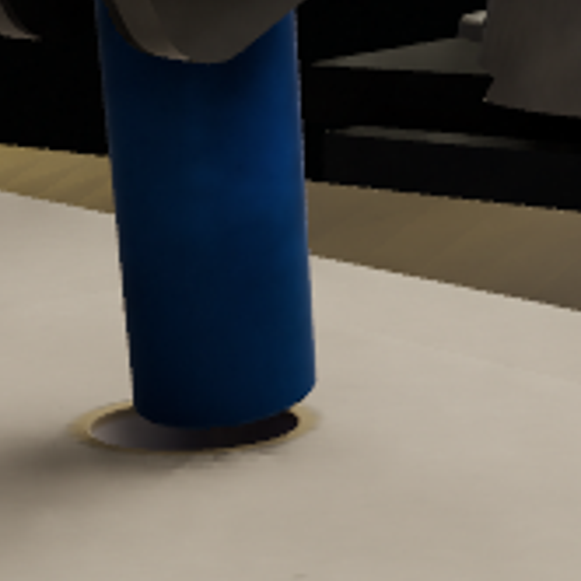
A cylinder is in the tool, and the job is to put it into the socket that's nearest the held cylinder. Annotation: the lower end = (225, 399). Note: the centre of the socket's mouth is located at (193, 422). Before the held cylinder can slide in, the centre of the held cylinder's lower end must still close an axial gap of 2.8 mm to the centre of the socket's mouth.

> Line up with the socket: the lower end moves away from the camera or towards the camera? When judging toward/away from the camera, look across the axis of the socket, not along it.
Away
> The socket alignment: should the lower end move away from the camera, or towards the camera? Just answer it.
Away
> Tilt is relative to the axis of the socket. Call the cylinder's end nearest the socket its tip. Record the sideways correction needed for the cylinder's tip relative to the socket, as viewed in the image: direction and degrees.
Left, 4°
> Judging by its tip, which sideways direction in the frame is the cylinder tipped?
Right
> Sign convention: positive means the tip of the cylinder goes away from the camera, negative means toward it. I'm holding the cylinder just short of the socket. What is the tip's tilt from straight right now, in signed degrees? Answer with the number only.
6
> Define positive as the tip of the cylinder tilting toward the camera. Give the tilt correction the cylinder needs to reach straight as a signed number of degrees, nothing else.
6
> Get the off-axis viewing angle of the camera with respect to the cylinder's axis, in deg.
71°
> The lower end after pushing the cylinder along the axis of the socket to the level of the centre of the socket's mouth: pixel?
(225, 431)
